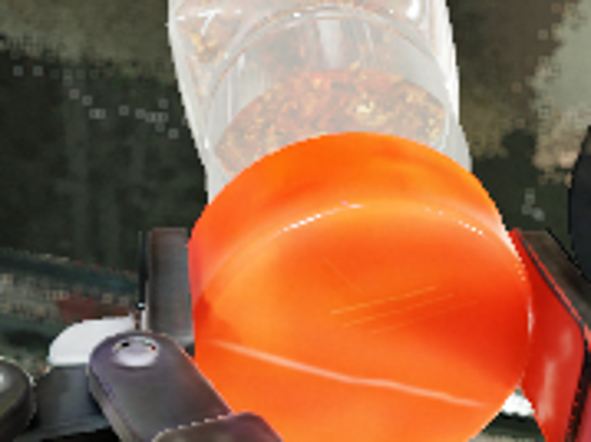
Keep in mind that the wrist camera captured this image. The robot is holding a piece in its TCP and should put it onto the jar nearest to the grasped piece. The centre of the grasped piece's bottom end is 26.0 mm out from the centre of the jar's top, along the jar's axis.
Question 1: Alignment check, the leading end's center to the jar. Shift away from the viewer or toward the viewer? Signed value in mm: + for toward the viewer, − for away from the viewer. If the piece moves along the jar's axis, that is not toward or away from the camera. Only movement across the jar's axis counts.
0

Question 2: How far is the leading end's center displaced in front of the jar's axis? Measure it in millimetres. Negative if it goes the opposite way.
0

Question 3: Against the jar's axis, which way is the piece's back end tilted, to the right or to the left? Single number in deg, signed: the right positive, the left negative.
3

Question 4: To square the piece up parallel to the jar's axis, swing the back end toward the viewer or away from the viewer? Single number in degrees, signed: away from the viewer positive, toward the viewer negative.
5

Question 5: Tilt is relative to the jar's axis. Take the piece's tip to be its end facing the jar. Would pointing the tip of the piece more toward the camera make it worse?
No

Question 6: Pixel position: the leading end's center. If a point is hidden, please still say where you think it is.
(345, 278)

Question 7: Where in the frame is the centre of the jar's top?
(340, 185)

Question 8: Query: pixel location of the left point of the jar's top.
(209, 209)

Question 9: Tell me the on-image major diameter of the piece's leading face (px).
327 px

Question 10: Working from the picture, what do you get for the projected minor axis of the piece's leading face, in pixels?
266 px

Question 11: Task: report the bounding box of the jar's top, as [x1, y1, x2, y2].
[207, 68, 471, 286]

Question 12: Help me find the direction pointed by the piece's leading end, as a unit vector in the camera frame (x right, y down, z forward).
[0.02, -0.58, 0.82]

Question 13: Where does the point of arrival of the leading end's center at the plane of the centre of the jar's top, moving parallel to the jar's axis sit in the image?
(330, 188)

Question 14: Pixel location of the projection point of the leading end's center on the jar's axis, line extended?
(356, 275)
